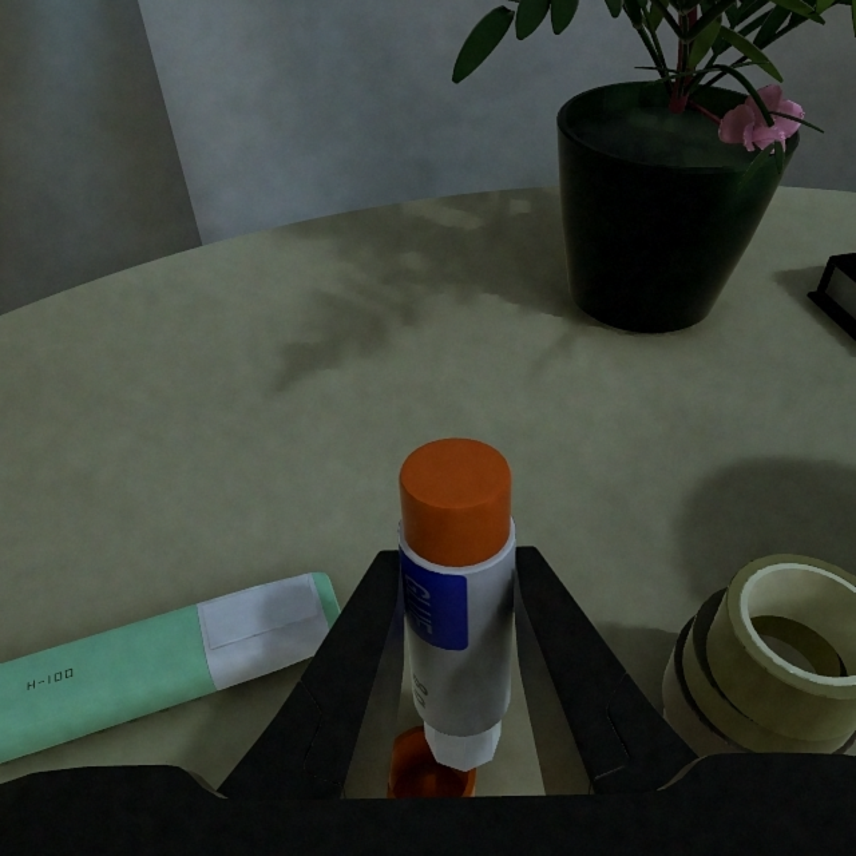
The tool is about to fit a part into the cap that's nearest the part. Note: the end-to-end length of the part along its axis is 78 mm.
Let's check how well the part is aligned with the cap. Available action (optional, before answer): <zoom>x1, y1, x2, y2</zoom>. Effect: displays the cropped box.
<zoom>240, 466, 630, 856</zoom>
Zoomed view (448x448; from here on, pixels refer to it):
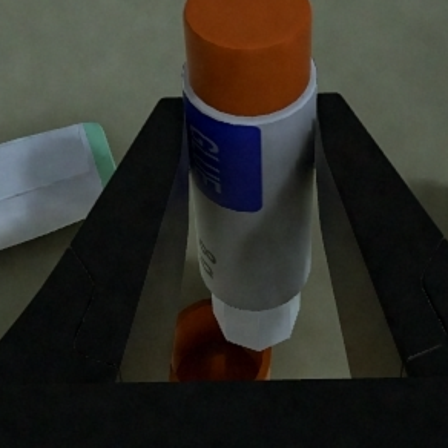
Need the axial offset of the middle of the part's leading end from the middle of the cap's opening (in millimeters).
6 mm
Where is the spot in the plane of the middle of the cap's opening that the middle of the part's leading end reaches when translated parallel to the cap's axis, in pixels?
(255, 322)
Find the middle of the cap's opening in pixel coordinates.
(216, 350)
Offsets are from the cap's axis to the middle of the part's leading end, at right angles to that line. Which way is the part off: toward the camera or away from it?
Away from the camera, 6 mm.
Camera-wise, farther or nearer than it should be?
Farther
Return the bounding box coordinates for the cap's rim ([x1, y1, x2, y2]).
[169, 304, 263, 399]
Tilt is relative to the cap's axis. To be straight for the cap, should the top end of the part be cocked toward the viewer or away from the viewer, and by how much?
Toward the viewer, 5.7°
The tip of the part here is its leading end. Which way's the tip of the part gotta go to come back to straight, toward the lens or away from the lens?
Away
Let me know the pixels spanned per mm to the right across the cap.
5.1
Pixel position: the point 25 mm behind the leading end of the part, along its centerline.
(254, 232)
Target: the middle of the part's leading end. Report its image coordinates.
(256, 309)
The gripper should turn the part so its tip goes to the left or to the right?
So the tip goes to the left.
